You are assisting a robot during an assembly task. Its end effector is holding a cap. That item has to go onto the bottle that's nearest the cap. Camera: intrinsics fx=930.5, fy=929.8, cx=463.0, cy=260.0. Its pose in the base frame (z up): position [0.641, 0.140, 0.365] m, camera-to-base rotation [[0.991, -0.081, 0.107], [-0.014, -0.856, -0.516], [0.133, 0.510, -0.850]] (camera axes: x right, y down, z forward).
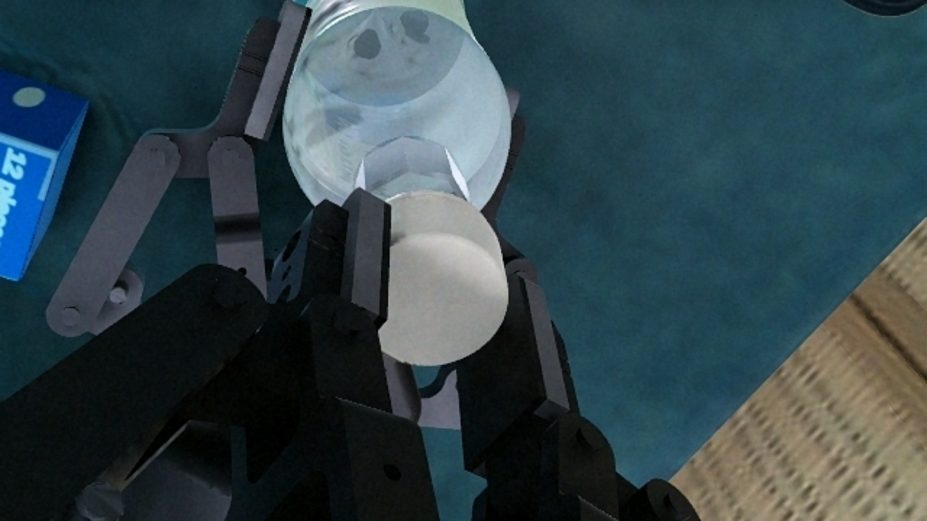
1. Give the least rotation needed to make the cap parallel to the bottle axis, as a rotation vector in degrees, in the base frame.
[0, 1, 0]
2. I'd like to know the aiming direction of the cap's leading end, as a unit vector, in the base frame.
[0.02, -0.01, -1.00]
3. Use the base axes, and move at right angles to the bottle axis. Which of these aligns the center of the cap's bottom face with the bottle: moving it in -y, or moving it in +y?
+y
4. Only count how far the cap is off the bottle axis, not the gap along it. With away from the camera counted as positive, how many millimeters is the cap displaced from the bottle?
3.2 mm
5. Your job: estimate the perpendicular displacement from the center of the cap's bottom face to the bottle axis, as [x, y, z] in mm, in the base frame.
[-0.9, 3.2, 0.0]
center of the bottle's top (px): (414, 220)
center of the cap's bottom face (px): (423, 254)
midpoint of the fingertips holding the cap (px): (425, 289)
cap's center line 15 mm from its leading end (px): (429, 293)
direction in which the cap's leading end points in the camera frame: [-0.11, -0.50, 0.86]
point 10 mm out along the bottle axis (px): (418, 243)
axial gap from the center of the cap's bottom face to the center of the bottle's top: 0.0093 m
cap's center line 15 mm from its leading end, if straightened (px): (430, 294)
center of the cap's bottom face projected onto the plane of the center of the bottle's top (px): (419, 232)
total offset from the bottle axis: 0.0033 m
